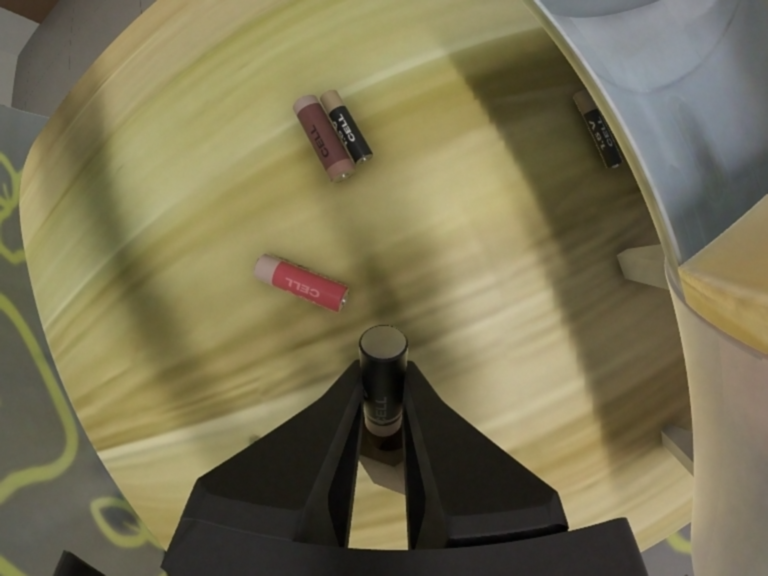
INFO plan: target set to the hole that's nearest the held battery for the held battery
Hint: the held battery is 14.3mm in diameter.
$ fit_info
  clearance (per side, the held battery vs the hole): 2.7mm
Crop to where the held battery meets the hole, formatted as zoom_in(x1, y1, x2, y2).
zoom_in(290, 350, 450, 510)
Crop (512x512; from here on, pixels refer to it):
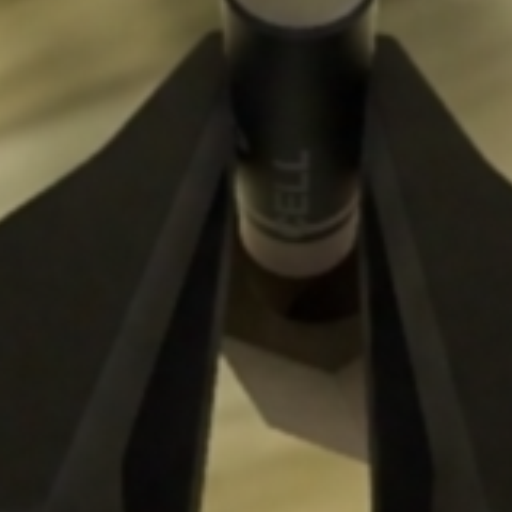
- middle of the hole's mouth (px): (322, 253)
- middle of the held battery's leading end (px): (298, 232)
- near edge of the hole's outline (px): (348, 317)
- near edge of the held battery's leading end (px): (315, 278)
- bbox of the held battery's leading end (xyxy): [243, 185, 353, 281]
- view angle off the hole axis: 32 degrees
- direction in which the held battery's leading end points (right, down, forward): [0.00, 0.77, 0.64]
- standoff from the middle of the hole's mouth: 0.8 mm
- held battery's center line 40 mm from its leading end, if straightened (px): (219, 25)
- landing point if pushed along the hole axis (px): (299, 235)
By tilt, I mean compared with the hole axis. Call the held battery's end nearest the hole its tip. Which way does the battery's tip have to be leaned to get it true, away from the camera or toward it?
Toward
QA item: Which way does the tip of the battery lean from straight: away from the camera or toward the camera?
The tip leans 7° away from the camera.
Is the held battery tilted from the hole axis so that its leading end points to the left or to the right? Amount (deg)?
left, 10 degrees
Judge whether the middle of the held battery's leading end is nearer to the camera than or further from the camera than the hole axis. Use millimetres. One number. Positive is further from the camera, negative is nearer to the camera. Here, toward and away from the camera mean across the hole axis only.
+3.9
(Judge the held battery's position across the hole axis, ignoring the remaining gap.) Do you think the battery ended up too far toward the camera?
No
